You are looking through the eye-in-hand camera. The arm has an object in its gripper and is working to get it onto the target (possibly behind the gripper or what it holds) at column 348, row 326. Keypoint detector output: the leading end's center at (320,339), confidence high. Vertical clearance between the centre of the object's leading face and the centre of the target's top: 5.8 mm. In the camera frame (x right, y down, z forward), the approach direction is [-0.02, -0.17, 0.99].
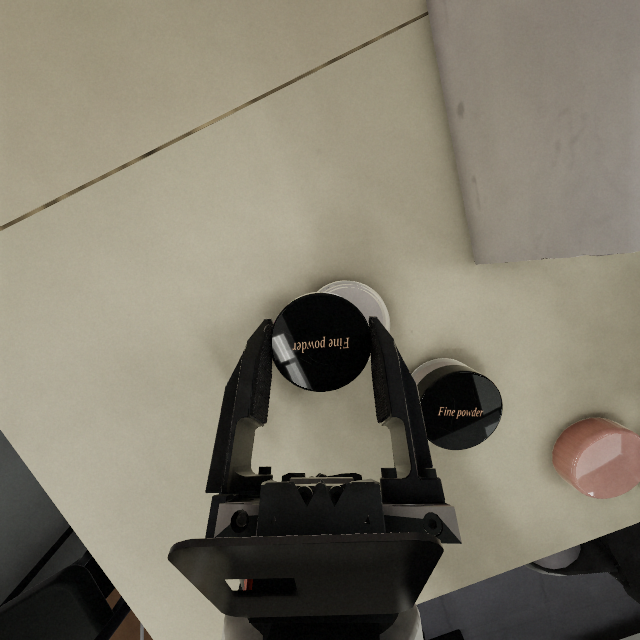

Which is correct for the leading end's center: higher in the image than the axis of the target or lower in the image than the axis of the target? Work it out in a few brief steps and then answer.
Leading end at (320,339), target at (348,326)
Gap along the axis ≈ 5.8 mm
Pushed straight on, it lands at (320,336)
Its miss has a component of 9.6 px down in the image
Scale that way ≈ 1.7 px/mm
Offset = 9.6 / 1.7 = 5.6 mm
Answer: lower

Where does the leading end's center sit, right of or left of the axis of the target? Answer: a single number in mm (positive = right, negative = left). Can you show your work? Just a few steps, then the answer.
Leading end at (320,339), target at (348,326)
Gap along the axis ≈ 5.8 mm
Pushed straight on, it lands at (320,336)
Its miss has a component of 28.2 px left
Scale that way ≈ 1.74 px/mm
Offset = 28.2 / 1.74 = 16.2 mm
Answer: -16.2
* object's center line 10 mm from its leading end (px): (320,343)
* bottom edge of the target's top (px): (347,367)
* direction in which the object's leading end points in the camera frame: [-0.01, -0.16, 0.99]
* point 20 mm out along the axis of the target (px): (353,334)
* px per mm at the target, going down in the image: 1.7
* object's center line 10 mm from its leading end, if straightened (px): (320,343)
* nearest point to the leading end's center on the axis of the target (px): (349,328)
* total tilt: 0 degrees
